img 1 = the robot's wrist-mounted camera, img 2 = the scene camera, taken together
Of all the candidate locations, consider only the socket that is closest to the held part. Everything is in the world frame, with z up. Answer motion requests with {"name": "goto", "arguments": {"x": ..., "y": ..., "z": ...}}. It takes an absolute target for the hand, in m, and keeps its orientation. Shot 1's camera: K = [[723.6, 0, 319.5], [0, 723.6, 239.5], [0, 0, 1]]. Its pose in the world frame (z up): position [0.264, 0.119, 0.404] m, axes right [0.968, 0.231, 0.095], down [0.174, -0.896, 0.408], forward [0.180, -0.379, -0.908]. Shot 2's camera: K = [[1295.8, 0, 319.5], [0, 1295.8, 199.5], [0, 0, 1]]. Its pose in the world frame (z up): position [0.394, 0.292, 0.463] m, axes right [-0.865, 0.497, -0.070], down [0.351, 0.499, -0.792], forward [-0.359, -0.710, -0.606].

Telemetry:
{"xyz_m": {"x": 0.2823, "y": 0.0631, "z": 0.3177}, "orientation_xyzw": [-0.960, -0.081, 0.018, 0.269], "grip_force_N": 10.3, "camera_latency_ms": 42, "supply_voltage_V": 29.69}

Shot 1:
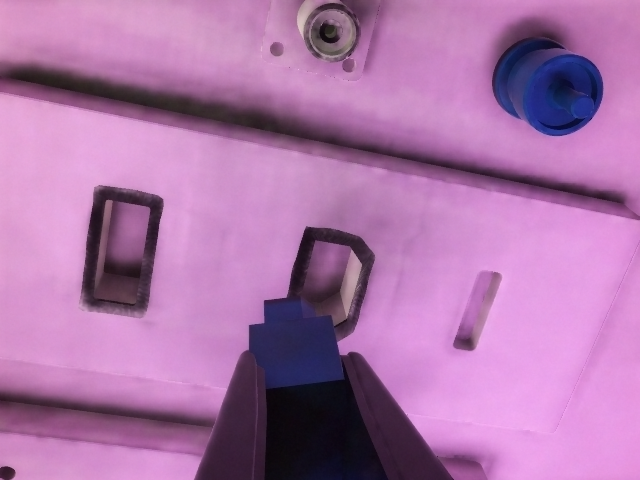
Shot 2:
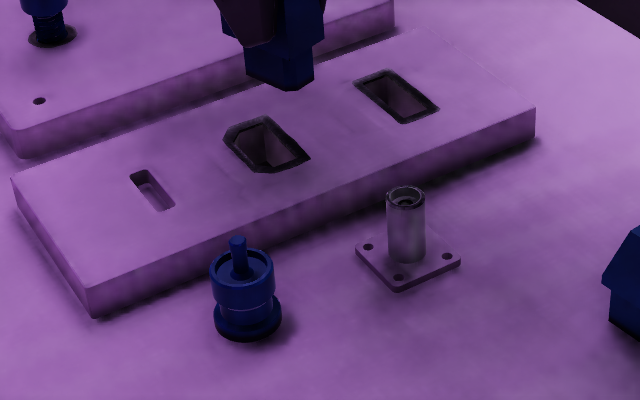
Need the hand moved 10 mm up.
{"name": "goto", "arguments": {"x": 0.2823, "y": 0.0631, "z": 0.3277}}
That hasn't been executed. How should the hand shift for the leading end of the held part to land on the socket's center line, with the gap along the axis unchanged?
{"name": "goto", "arguments": {"x": 0.2894, "y": 0.0657, "z": 0.3177}}
